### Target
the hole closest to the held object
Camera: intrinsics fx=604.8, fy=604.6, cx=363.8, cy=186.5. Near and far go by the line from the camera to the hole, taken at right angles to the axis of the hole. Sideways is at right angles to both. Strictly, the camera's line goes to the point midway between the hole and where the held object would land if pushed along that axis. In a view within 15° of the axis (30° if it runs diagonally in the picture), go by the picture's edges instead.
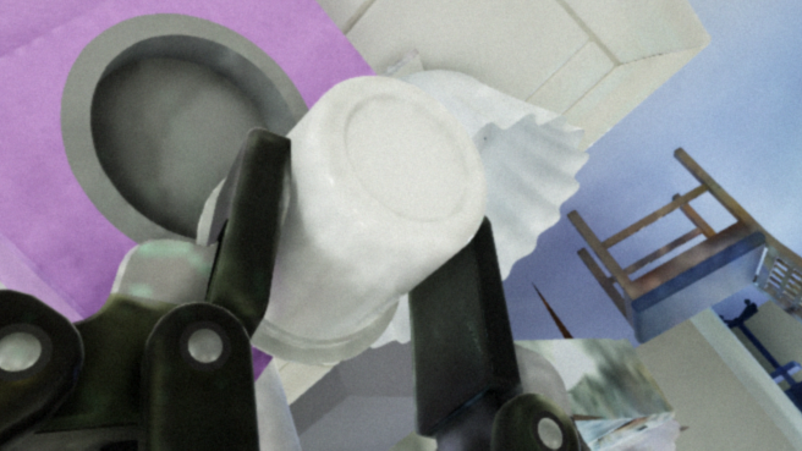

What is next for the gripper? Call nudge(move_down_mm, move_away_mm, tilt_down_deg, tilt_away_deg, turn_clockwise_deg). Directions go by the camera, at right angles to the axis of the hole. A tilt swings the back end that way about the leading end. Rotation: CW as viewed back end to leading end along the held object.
nudge(-35.0, 0.1, 11, 1, 0)
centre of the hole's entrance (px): [207, 134]
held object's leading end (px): [305, 254]
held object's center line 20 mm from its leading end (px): [344, 217]
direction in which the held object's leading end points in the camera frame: [-0.47, 0.46, 0.75]
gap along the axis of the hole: 6 mm
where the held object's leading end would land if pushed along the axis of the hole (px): [292, 260]
